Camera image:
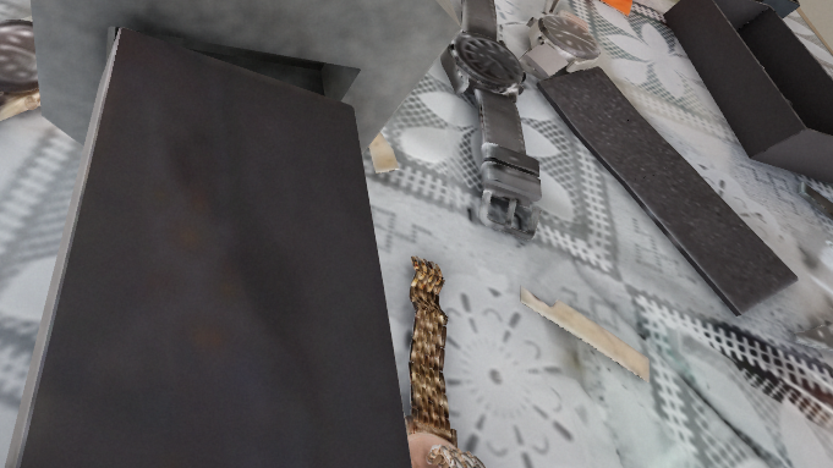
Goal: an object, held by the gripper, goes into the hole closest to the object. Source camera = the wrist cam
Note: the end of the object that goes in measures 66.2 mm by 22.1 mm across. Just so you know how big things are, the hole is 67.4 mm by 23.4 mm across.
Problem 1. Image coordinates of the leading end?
(228, 92)

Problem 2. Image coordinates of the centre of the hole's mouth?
(229, 78)

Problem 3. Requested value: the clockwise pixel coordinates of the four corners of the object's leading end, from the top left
(120, 24), (354, 104), (312, 145), (99, 80)

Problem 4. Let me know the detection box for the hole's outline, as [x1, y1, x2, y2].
[104, 25, 361, 120]

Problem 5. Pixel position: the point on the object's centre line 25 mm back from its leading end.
(224, 171)

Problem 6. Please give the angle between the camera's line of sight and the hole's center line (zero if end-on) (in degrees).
47

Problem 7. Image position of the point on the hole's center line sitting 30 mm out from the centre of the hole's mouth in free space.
(230, 170)

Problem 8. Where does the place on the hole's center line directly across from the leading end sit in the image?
(229, 92)

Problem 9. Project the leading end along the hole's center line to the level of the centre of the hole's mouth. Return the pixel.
(228, 78)

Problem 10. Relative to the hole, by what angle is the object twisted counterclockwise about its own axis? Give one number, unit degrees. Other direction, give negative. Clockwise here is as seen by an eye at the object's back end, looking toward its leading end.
-11

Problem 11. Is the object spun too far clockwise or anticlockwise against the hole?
clockwise

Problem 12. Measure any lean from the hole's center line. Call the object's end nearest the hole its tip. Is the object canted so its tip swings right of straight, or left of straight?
Right

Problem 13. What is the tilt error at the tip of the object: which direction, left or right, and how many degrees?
Right, 2°

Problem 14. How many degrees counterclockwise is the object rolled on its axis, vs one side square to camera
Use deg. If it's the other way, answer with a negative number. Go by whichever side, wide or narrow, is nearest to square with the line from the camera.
-22

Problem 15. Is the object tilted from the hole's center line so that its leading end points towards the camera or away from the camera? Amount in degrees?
0°

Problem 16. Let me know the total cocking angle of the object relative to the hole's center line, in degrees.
2
